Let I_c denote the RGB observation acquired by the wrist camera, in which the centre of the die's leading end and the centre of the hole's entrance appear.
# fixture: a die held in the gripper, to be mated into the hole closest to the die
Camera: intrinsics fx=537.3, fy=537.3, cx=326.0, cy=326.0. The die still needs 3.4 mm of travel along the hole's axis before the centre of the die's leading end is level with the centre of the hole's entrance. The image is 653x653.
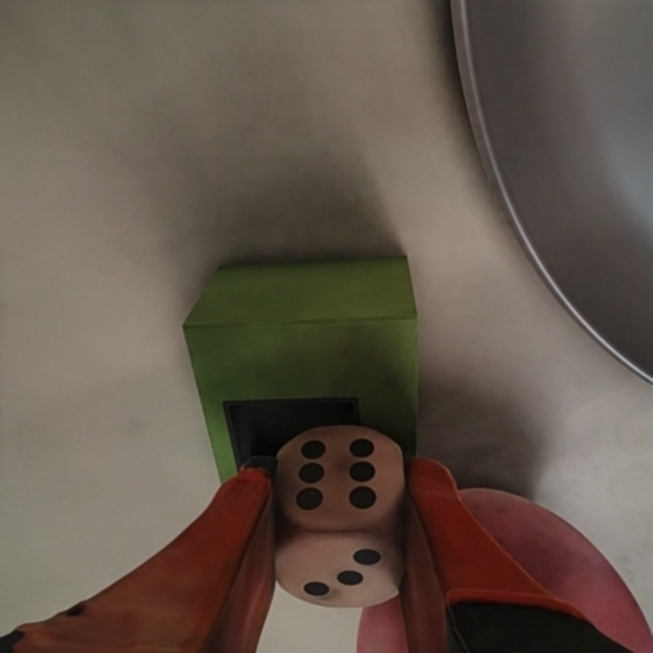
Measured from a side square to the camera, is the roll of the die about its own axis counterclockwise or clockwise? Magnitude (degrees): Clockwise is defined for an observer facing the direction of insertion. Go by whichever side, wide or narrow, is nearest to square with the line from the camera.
counterclockwise, 5.1°

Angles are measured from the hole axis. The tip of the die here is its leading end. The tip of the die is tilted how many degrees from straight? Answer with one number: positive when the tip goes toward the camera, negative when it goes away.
+6.4°

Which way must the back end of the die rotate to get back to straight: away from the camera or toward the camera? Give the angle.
Toward the camera, 6.4°

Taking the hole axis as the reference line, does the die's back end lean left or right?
right

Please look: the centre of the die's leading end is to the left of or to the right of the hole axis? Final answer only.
right

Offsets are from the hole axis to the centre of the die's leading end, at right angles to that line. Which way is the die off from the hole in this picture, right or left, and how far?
Right, 11.5 mm
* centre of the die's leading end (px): (343, 465)
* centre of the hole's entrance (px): (297, 453)
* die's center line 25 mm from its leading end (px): (341, 562)
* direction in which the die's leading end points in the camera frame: [0.04, -0.58, 0.81]
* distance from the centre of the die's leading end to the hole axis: 11.5 mm
